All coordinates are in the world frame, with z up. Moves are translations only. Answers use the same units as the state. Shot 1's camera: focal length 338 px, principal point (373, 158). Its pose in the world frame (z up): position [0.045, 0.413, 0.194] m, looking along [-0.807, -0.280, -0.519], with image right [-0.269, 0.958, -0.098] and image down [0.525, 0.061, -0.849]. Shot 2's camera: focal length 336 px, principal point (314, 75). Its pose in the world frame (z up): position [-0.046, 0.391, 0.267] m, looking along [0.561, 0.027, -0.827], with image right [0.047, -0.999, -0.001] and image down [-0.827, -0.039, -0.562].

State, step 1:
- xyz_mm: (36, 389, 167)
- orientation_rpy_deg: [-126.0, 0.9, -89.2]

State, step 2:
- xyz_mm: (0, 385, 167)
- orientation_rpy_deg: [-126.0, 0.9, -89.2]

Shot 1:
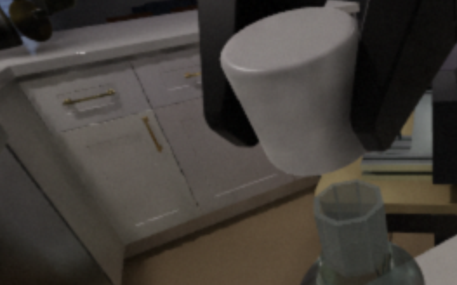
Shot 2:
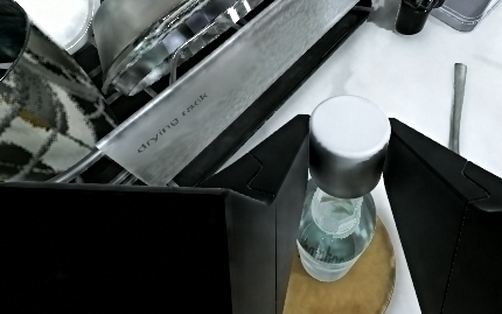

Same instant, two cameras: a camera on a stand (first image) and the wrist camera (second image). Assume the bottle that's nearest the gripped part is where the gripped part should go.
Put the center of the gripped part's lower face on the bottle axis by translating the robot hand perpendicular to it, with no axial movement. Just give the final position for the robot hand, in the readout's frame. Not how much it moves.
(-5, 386, 167)
